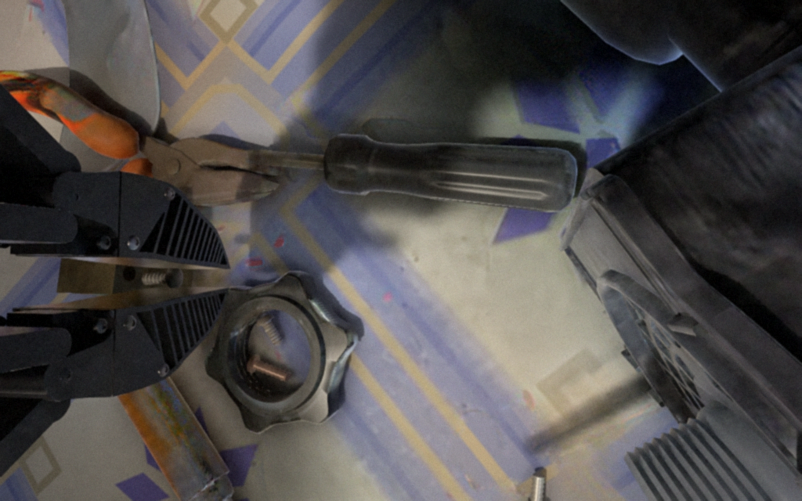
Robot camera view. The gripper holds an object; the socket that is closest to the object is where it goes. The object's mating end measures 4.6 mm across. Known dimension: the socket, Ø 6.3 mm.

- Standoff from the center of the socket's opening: 11.3 mm
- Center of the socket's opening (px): (129, 273)
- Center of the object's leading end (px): (141, 279)
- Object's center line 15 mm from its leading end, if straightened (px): (173, 279)
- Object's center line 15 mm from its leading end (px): (176, 277)
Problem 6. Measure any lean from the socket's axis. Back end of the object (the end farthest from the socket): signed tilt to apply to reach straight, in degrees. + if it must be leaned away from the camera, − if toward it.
-5.4°
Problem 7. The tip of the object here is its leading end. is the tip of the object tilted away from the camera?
no
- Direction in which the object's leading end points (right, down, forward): [-0.98, 0.05, 0.19]
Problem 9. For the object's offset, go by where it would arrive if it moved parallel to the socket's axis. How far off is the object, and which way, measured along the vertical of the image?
2.1 mm toward the bottom
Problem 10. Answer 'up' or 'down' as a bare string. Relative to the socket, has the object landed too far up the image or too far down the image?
down
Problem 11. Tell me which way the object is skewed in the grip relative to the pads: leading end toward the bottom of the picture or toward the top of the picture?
Down
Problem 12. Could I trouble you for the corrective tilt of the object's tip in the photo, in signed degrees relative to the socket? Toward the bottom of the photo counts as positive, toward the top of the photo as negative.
-3.4°
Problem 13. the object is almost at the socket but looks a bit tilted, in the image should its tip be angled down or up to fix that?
its tip should be angled up.
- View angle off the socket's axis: 43.0°
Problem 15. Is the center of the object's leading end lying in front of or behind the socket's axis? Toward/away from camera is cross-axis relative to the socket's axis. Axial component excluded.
In front
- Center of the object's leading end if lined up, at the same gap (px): (152, 273)
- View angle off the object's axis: 49.7°
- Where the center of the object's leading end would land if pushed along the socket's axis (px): (118, 278)
